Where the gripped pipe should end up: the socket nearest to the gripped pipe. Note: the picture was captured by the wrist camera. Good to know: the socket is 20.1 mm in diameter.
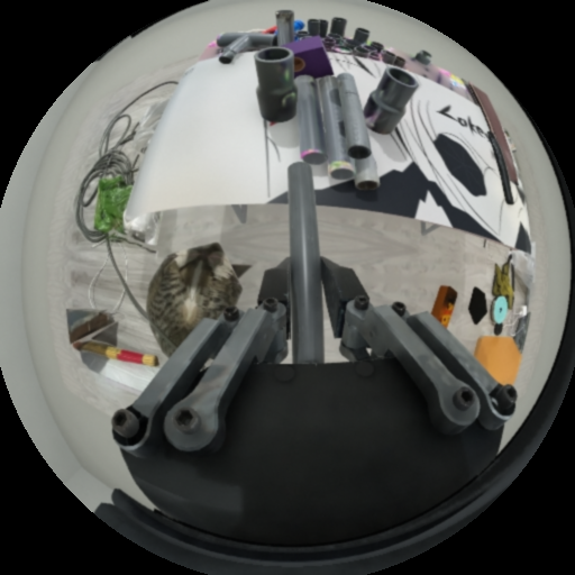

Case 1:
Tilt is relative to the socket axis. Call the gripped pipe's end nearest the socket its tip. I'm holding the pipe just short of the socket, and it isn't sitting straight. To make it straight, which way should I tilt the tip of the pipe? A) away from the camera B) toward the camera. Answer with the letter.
B
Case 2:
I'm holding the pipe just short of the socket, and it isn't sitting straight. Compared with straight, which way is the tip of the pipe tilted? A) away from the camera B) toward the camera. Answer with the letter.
A
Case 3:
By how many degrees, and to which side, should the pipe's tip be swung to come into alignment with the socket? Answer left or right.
2 degrees, right
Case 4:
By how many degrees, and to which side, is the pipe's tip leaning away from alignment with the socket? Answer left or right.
2 degrees, left
